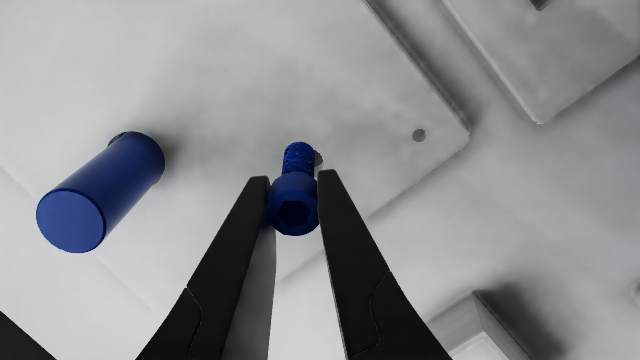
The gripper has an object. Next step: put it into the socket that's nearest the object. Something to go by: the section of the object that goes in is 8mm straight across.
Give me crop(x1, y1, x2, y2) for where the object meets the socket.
crop(230, 70, 420, 260)
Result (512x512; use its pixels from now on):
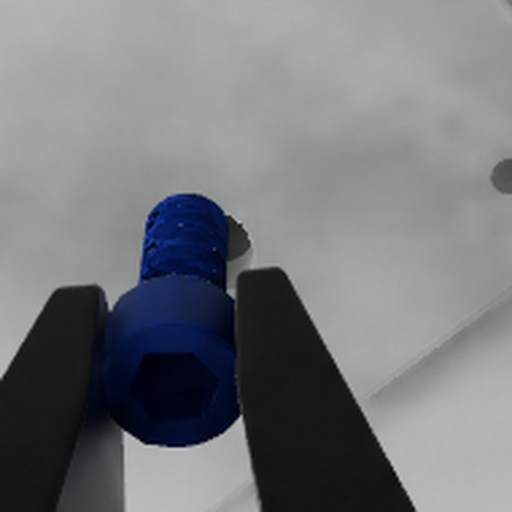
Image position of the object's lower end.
(187, 227)
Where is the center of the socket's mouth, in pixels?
(209, 253)
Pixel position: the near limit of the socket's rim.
(221, 213)
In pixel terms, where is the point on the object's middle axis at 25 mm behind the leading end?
(175, 366)
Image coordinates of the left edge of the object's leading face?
(146, 217)
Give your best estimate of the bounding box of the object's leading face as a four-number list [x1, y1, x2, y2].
[146, 190, 228, 262]
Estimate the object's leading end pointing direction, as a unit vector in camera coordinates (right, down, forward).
[0.01, -0.50, 0.86]
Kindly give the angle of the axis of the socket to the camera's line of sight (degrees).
20°
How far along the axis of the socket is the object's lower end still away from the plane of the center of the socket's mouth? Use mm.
10 mm
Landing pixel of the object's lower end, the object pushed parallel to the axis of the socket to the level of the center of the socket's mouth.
(197, 196)
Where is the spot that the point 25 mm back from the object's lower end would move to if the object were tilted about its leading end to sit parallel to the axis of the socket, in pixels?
(157, 323)
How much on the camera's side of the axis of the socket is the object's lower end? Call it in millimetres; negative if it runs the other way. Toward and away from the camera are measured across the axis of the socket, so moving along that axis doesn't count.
+6
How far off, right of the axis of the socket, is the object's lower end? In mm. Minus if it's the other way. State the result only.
-3
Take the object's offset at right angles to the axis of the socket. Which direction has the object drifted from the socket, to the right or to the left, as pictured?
It has drifted to the left.
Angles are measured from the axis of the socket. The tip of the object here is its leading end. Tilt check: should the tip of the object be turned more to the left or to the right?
right
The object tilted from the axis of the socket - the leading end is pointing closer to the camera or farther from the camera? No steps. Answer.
Closer
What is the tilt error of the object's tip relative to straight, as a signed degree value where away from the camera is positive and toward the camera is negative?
-8°
